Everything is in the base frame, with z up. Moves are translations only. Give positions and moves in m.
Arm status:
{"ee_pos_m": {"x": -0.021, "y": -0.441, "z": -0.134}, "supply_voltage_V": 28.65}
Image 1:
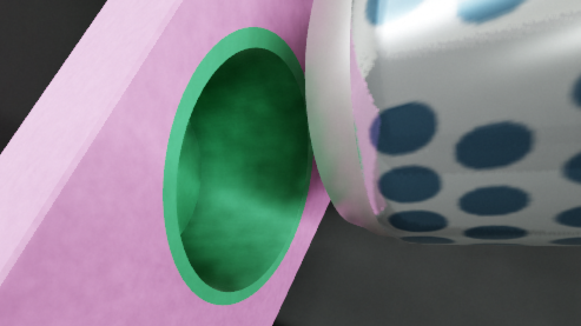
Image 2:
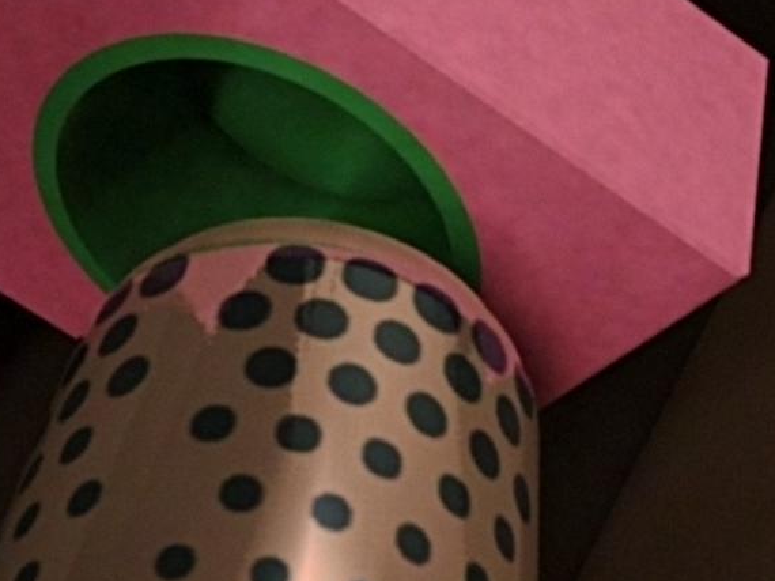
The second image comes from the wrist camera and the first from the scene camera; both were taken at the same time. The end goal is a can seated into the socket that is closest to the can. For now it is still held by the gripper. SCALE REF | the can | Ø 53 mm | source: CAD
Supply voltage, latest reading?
28.65 V

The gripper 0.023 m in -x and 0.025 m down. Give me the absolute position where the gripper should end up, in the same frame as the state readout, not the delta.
{"x": -0.044, "y": -0.441, "z": -0.159}
